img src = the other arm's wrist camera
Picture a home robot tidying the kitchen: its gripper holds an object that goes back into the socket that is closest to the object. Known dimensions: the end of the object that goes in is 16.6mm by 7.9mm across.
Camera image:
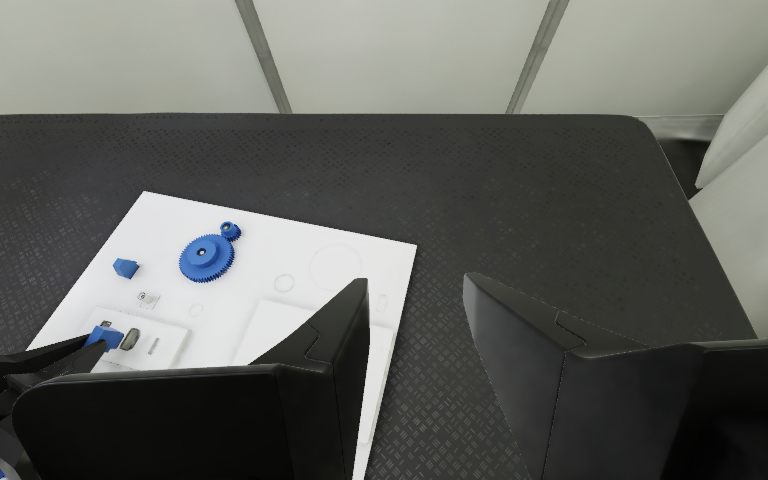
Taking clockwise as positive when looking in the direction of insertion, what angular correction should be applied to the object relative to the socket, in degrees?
-10°

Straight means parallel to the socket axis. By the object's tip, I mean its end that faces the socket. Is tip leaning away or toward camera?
toward

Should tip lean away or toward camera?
away

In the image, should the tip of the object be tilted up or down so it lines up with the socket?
down

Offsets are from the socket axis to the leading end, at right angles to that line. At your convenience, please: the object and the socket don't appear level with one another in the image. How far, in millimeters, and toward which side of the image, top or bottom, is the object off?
Toward the bottom, 5.5 mm
